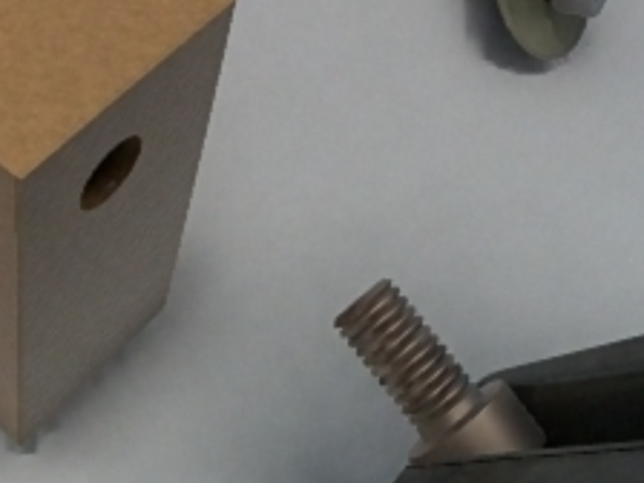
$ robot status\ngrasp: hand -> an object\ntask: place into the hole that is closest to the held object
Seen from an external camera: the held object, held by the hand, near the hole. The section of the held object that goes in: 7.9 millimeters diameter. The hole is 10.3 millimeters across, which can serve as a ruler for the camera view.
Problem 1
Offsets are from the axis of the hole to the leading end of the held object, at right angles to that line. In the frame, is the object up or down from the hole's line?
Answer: It's up from the line in the frame.
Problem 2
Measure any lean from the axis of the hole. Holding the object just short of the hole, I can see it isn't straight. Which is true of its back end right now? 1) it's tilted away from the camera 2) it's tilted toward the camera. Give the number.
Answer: 1
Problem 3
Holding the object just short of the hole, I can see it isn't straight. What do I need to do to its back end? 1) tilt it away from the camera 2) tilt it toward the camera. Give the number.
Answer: 2
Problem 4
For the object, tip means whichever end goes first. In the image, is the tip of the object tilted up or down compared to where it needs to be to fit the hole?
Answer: up
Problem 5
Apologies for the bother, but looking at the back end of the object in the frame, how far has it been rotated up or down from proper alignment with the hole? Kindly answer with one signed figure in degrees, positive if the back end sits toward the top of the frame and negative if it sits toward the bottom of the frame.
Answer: -11.5°
